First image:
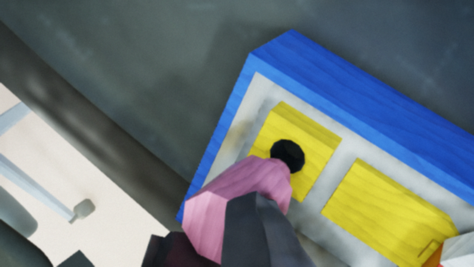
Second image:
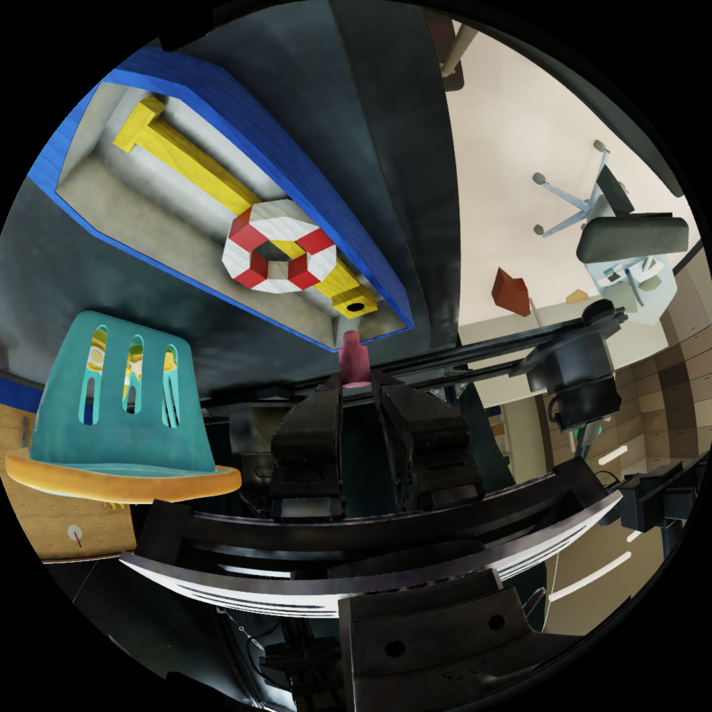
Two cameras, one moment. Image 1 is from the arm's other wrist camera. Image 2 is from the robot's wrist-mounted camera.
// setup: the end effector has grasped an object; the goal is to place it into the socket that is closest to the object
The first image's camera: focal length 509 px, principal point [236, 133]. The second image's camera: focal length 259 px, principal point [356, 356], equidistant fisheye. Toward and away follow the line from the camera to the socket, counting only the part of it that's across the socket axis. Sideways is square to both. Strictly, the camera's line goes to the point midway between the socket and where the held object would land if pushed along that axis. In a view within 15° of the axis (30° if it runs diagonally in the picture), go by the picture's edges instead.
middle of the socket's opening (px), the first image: [286, 157]
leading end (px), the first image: [277, 171]
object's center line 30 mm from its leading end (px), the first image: [222, 223]
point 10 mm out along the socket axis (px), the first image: [273, 172]
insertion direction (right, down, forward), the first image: [0.44, -0.37, 0.82]
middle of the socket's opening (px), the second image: [355, 308]
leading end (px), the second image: [350, 332]
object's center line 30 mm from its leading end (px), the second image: [356, 380]
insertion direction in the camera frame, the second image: [-0.12, -0.94, 0.33]
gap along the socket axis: 16.1 mm
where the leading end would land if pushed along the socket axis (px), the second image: [347, 310]
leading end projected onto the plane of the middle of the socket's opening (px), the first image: [297, 148]

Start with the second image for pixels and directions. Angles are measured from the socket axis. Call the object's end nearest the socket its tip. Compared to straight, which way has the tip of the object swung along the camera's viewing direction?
Toward the camera

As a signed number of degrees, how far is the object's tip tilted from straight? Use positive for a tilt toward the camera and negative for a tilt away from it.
+3.1°

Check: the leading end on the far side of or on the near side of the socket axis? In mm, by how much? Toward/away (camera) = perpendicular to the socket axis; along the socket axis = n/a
far side, 0.6 mm

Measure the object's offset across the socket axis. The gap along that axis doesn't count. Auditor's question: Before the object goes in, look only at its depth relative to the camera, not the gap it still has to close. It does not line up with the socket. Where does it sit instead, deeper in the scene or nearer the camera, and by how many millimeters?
Deeper in the scene, 0.6 mm

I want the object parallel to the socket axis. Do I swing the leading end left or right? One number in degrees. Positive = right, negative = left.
-0.5

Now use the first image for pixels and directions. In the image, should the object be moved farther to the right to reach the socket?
No
